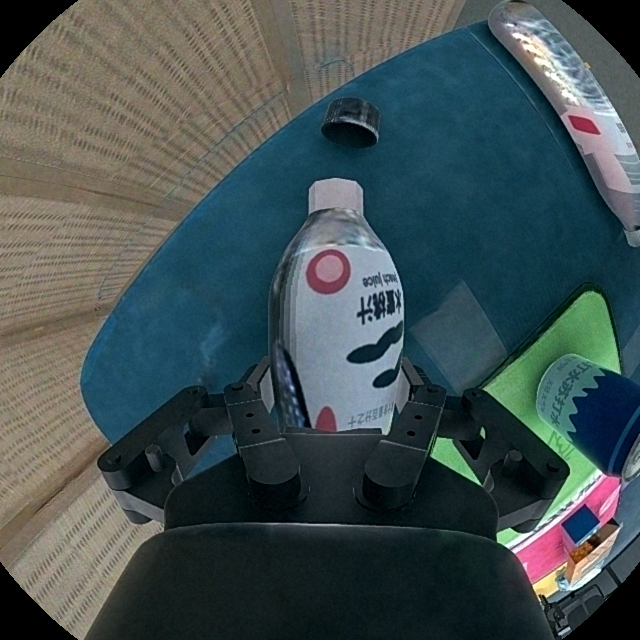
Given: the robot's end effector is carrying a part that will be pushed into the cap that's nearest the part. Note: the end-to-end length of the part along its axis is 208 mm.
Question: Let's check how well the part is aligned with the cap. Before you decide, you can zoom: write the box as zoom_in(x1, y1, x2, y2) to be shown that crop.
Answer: zoom_in(170, 40, 530, 400)
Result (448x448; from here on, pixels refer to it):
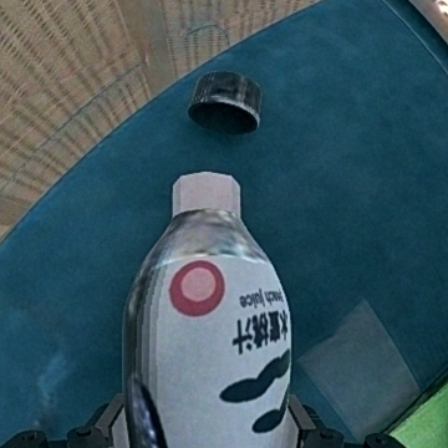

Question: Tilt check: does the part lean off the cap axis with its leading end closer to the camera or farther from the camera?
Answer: farther

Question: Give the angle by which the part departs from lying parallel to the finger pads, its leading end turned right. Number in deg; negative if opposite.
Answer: 0

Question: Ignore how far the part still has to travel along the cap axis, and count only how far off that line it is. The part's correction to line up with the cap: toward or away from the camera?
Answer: Away

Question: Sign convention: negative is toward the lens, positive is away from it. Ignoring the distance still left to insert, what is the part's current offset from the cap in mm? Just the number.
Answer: -7.7

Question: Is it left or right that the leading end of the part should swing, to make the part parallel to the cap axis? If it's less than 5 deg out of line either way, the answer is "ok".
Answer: right

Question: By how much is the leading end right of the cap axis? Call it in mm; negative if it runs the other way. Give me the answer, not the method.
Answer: -0.9

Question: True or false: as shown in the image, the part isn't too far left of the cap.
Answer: False
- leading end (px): [206, 185]
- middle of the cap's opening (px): [222, 119]
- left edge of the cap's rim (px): [191, 113]
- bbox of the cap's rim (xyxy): [191, 103, 254, 133]
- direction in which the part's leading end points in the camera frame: [0.00, -1.00, -0.08]
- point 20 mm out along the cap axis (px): [214, 155]
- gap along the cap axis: 37.4 mm
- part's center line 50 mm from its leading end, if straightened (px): [182, 299]
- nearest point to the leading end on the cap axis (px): [207, 190]
